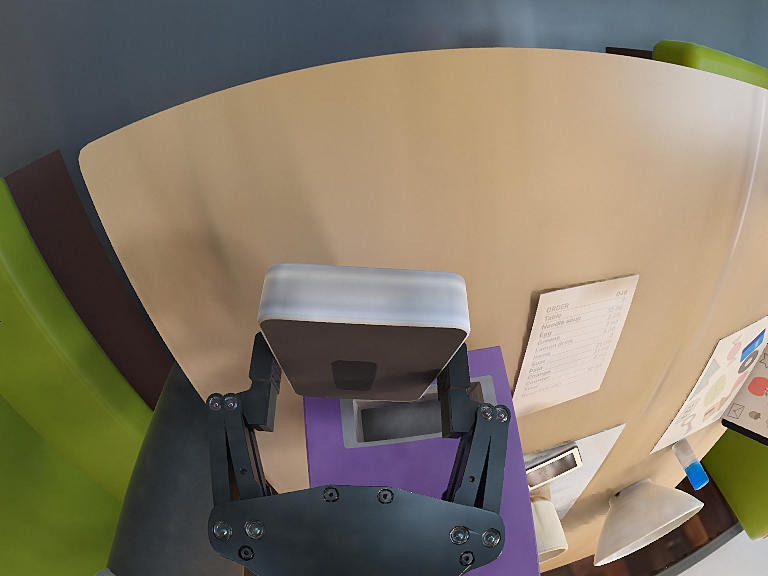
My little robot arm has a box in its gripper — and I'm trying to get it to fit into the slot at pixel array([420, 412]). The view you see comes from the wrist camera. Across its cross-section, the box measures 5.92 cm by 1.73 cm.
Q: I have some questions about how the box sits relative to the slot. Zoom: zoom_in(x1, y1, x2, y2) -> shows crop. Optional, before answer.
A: zoom_in(180, 126, 630, 576)
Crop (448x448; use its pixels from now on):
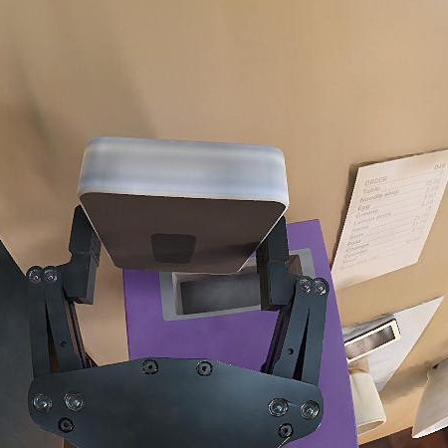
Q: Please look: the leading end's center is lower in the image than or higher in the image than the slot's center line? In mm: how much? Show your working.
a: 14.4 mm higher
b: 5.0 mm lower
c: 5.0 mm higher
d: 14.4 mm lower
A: Leading end at (177,255), slot at (239,285)
Gap along the axis ≈ 5.9 mm
Pushed straight in, it lands at (178,258)
Its miss has a component of 28.3 px toward the top of the picture
Scale that way ≈ 1.97 px/mm
Offset = 28.3 / 1.97 = 14.4 mm
Answer: a
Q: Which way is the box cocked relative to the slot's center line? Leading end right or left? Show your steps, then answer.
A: Leading end at (177,255)
50 mm back along its center line: (180,218)
If it were straight, that would be at (160,224)
The difference has a component of 19.7 px right
At about 2.76 px/mm, that's 19.7 / 2.76 = 7.1 mm
Its tail end leans asin(7.1 / 50) = 8° that way, so its leading end points left
Answer: Left
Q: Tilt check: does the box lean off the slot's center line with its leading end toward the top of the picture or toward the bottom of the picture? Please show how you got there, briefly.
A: Leading end at (177,255)
50 mm back along its center line: (180,218)
If it were straight, that would be at (160,224)
The difference has a component of 6.0 px toward the top of the picture
At about 2.64 px/mm, that's 6.0 / 2.64 = 2.3 mm
Its tail end leans asin(2.3 / 50) = 3° that way, so its leading end points toward the bottom of the picture
Answer: Down
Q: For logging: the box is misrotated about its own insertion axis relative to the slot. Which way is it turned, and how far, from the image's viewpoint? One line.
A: clockwise 7 degrees
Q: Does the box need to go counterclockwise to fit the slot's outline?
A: Yes
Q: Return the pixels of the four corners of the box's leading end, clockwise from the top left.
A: (123,235), (231,240), (232,274), (120,269)
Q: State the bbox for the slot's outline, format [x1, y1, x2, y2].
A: [171, 253, 307, 315]
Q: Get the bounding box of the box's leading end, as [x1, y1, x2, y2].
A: [120, 235, 232, 274]
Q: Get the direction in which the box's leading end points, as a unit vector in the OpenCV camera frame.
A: [-0.09, 0.50, 0.86]
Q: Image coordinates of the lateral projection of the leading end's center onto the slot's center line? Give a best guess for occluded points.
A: (239,283)
